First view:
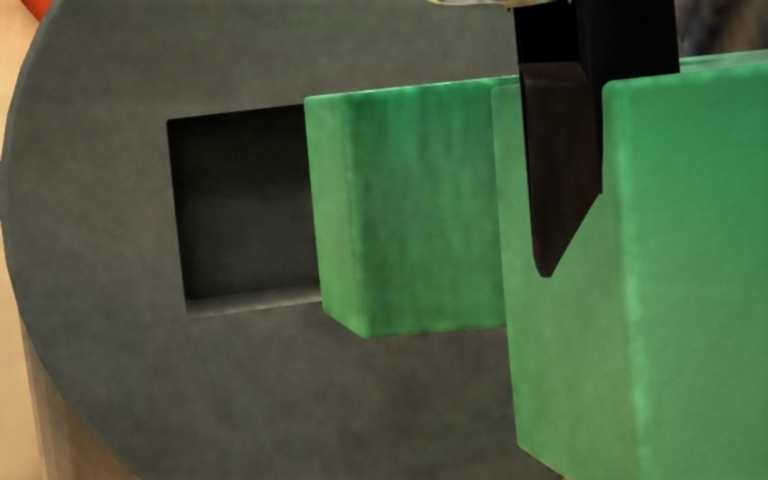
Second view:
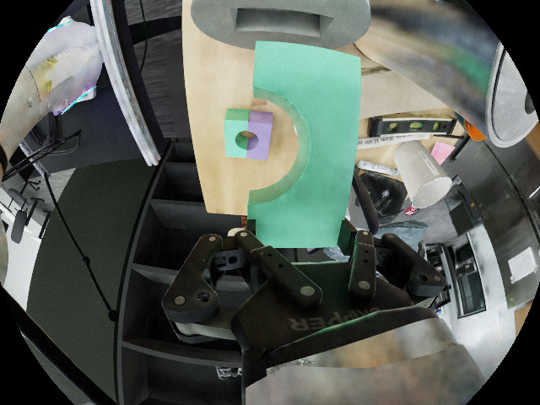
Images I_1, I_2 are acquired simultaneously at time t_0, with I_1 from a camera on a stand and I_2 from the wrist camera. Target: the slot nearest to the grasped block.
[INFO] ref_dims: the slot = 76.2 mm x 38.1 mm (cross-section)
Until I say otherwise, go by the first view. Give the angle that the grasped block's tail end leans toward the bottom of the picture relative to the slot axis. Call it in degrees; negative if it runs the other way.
-1

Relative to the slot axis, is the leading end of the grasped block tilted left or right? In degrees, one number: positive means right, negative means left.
0

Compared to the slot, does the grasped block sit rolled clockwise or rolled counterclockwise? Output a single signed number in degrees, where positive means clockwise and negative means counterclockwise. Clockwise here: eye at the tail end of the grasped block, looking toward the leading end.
0

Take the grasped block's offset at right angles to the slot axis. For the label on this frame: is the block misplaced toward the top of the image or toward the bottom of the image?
Top

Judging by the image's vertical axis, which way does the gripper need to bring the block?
Down
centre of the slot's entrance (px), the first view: (372, 194)
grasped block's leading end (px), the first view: (520, 181)
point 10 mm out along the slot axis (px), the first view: (384, 198)
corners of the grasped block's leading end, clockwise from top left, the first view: (299, 96), (710, 55), (726, 259), (321, 311)
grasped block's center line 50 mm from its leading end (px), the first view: (622, 195)
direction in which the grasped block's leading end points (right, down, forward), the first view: [-0.21, -0.08, 0.97]
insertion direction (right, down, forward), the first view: [-0.22, -0.09, 0.97]
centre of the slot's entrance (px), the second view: (280, 21)
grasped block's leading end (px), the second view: (305, 54)
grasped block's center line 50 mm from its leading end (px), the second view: (302, 114)
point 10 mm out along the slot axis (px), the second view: (279, 31)
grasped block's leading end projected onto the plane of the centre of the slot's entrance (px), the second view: (305, 23)
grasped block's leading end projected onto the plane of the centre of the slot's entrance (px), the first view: (472, 173)
